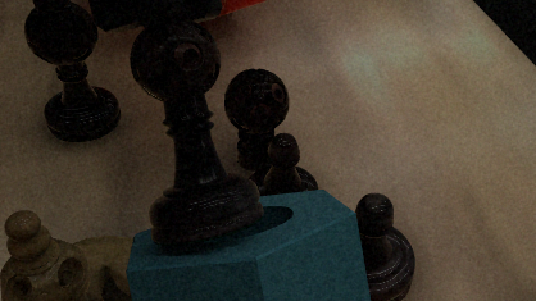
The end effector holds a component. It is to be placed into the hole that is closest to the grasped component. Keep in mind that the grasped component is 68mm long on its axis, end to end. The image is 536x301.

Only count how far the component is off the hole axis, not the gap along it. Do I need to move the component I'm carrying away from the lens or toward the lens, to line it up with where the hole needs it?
I need to move it away from the lens.
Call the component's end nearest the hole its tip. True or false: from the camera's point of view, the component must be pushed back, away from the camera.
True
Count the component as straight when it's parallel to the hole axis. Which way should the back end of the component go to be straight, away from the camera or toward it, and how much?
Toward the camera, 2 degrees.
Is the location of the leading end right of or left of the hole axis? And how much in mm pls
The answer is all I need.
7.7 mm left
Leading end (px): (209, 227)
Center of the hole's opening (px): (239, 223)
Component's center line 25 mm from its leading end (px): (190, 132)
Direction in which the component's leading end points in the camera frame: [0.17, 0.98, 0.10]
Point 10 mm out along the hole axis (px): (232, 187)
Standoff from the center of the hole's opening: 2.7 mm
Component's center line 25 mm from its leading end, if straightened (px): (190, 132)
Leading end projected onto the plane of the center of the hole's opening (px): (212, 237)
